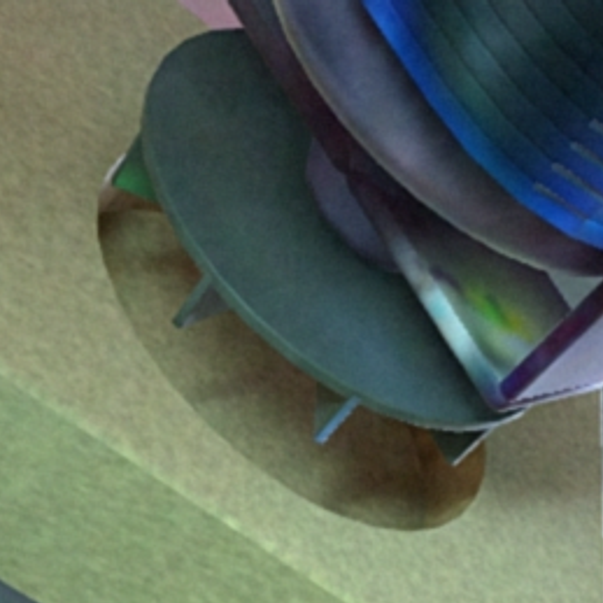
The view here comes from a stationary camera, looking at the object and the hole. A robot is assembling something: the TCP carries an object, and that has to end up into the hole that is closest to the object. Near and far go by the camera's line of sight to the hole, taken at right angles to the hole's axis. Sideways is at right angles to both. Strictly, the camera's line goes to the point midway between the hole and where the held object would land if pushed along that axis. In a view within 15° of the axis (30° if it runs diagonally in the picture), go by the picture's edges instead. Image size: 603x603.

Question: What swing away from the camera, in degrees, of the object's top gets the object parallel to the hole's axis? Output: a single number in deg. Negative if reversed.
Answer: 6

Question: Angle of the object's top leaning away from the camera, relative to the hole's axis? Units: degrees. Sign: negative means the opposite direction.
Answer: -6

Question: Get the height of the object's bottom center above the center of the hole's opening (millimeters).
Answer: 6 mm

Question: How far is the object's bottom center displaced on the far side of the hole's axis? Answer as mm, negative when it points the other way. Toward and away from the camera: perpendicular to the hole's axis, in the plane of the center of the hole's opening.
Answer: 5

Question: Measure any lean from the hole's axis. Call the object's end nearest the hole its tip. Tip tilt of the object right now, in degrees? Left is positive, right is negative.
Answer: -3°

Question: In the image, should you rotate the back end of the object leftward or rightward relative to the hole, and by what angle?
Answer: Rightward, 3°

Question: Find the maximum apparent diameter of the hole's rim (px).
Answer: 493 px

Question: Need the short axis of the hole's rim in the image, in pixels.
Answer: 242 px

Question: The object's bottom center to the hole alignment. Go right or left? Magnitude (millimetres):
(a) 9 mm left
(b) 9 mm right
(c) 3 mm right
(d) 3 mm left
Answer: c

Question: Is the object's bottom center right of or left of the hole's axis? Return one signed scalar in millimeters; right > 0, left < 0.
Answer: -3

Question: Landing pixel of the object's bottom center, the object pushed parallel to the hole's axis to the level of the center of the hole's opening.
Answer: (299, 300)

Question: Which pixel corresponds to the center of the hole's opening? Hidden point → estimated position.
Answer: (305, 330)

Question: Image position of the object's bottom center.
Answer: (327, 269)
